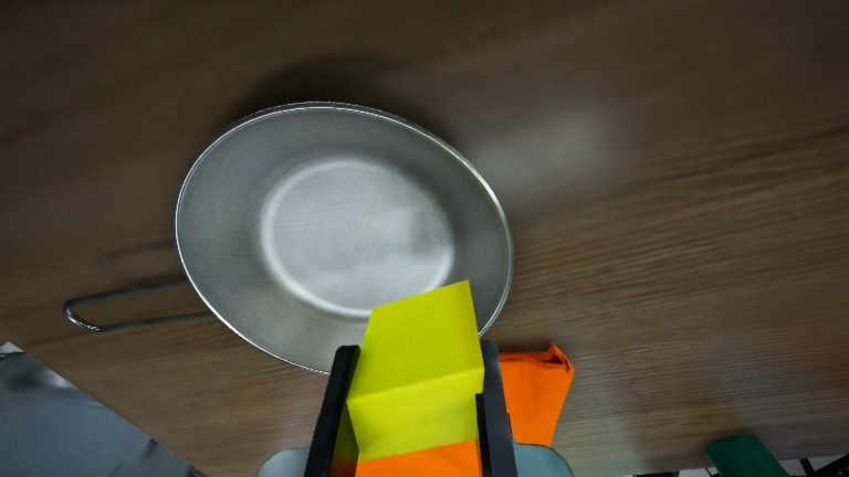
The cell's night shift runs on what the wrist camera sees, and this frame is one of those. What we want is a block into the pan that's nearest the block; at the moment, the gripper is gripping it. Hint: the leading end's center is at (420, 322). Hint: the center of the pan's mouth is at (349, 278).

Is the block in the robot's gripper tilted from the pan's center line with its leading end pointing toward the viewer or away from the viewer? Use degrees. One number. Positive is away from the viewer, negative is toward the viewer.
6
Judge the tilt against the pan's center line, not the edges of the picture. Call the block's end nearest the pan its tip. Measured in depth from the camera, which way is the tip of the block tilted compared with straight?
Away from the camera
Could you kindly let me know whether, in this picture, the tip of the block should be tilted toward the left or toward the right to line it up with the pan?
The tip should be tilted toward the left.
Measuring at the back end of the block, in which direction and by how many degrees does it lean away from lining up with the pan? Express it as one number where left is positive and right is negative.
+3°
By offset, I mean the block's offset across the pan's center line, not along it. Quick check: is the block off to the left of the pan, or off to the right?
It's off to the right.
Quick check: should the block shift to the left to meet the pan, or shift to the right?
It should shift to the left.
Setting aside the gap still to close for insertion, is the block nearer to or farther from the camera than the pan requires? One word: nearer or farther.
farther
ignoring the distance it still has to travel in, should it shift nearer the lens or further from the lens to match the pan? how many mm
nearer the lens, 5 mm
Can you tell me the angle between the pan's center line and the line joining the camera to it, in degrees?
41
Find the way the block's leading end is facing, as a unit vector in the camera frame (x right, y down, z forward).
[0.03, -0.42, 0.90]
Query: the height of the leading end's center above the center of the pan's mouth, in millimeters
14
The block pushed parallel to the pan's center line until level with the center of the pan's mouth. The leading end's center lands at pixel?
(421, 298)
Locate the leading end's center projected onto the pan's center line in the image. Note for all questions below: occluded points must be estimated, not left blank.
(341, 302)
